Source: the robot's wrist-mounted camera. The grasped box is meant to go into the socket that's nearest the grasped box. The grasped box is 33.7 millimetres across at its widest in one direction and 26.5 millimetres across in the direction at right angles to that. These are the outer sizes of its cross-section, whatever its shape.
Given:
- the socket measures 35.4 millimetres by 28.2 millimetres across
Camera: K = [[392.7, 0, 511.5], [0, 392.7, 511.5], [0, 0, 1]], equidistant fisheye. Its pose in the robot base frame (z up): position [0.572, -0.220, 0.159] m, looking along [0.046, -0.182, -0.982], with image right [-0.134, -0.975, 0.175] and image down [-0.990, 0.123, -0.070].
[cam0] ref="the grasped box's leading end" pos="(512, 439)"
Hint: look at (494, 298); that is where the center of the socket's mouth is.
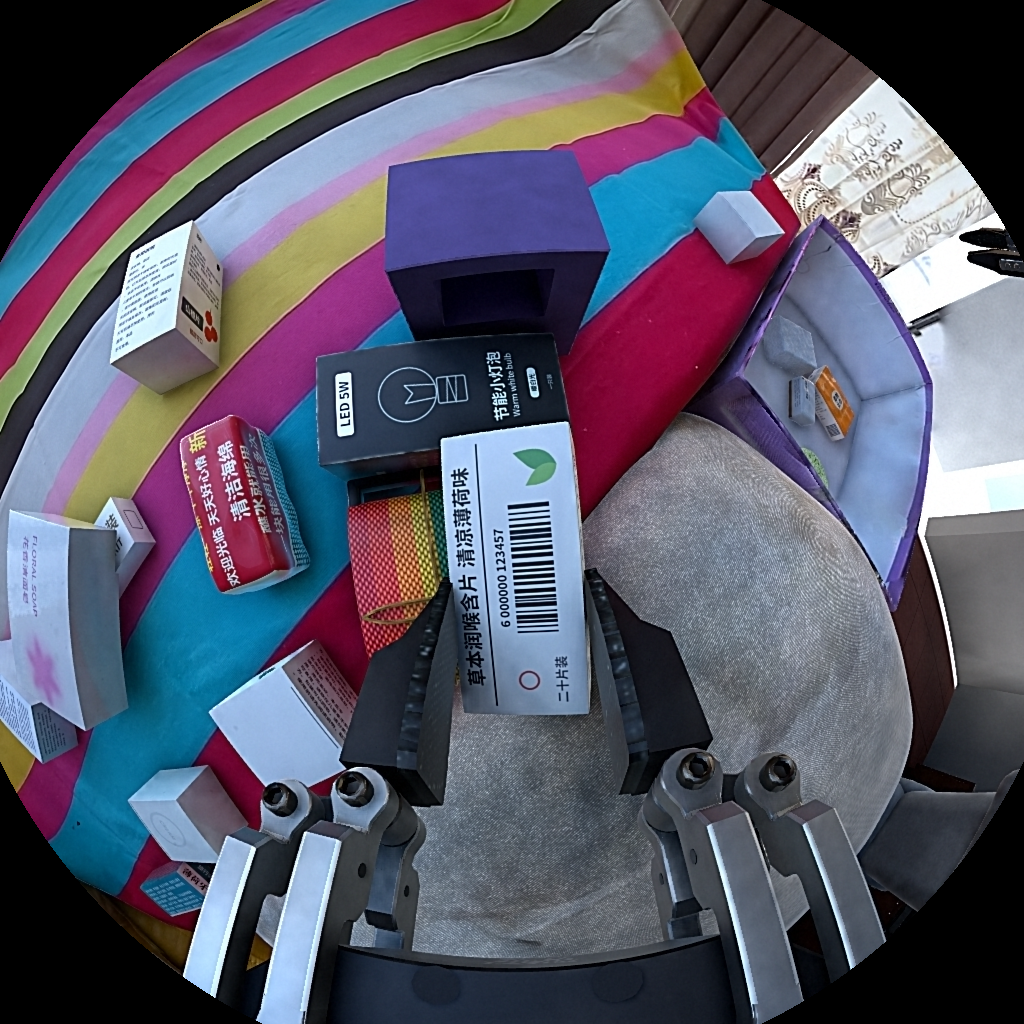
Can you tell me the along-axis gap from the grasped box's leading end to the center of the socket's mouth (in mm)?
46.8
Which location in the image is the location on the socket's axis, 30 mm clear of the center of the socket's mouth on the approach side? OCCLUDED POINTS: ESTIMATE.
(506, 383)
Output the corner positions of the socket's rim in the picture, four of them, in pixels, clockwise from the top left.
(431, 280), (555, 268), (545, 316), (443, 327)
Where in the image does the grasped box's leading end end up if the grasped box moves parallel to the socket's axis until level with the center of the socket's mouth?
(492, 299)
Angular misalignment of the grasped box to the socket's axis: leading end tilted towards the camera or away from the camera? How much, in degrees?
1 deg away
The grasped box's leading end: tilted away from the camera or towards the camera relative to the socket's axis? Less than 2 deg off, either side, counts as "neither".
neither
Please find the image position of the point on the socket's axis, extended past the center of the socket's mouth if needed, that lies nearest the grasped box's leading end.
(514, 439)
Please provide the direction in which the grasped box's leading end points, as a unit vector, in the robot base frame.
[1.00, -0.06, -0.01]
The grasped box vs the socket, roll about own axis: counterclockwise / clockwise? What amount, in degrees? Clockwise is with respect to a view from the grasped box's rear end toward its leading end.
14 deg counterclockwise
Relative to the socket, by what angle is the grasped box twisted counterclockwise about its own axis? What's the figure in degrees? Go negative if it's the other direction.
14
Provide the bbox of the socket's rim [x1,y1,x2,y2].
[431, 268, 555, 327]
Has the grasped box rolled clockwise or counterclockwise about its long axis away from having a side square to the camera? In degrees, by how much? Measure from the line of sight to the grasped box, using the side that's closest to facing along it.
11 deg counterclockwise
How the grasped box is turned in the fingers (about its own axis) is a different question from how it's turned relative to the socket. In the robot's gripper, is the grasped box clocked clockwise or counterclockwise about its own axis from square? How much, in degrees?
9 deg counterclockwise
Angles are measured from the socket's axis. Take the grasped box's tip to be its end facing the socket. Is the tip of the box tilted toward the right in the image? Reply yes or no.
yes
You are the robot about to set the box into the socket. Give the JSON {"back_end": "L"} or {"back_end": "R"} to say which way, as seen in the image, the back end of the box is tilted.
{"back_end": "L"}
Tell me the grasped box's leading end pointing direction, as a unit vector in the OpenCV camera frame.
[-0.08, -0.99, 0.06]
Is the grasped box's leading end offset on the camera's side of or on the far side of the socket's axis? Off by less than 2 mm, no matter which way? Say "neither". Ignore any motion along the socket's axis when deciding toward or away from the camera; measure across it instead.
neither
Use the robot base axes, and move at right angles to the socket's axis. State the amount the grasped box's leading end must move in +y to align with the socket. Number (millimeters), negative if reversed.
-0.5
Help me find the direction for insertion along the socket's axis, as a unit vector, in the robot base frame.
[1.00, 0.00, 0.00]
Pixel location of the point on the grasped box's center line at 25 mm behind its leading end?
(519, 529)
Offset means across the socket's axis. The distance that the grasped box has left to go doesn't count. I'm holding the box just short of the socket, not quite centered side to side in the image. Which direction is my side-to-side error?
Leftward.
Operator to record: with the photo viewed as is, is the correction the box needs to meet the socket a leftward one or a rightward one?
Rightward
